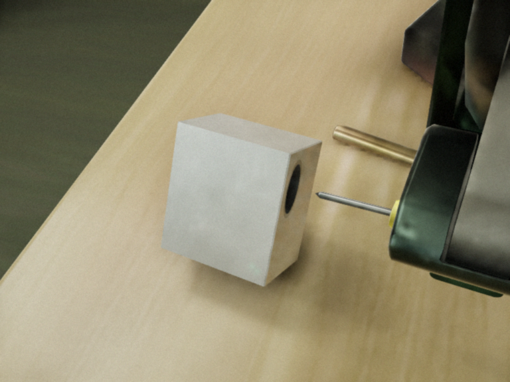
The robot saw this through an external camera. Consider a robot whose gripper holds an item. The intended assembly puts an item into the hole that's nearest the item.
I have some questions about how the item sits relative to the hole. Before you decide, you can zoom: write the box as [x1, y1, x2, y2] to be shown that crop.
[230, 90, 410, 270]
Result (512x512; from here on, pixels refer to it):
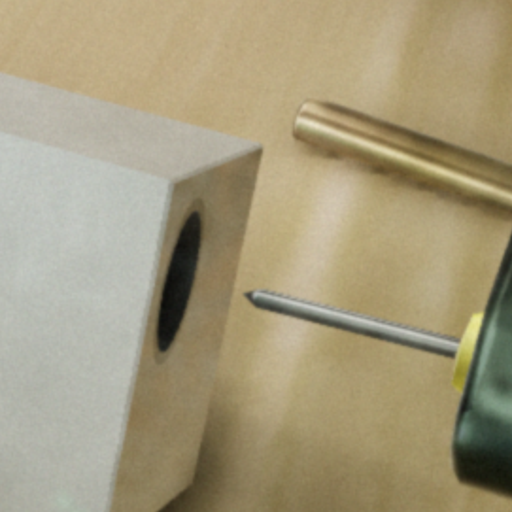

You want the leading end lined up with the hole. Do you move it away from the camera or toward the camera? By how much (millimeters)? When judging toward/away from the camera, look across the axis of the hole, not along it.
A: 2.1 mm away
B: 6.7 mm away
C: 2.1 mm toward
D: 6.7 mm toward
A

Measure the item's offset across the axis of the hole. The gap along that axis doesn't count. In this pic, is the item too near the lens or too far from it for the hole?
Too near

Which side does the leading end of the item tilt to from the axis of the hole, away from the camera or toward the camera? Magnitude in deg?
away, 2 degrees

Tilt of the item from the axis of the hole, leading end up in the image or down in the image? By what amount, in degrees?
down, 3 degrees

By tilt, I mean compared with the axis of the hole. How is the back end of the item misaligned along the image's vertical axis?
Tilted up

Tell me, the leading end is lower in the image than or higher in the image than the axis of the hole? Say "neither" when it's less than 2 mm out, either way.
neither

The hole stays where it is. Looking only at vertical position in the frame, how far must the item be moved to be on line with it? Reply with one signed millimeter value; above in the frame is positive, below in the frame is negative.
-0.9 mm

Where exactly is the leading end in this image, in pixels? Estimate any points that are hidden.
[241, 294]

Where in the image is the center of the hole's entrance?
[179, 282]

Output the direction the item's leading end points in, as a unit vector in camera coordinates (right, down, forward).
[-0.88, -0.23, 0.40]

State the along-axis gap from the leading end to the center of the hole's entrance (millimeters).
8.8 mm

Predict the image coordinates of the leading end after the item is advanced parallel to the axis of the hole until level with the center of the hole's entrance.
[176, 273]
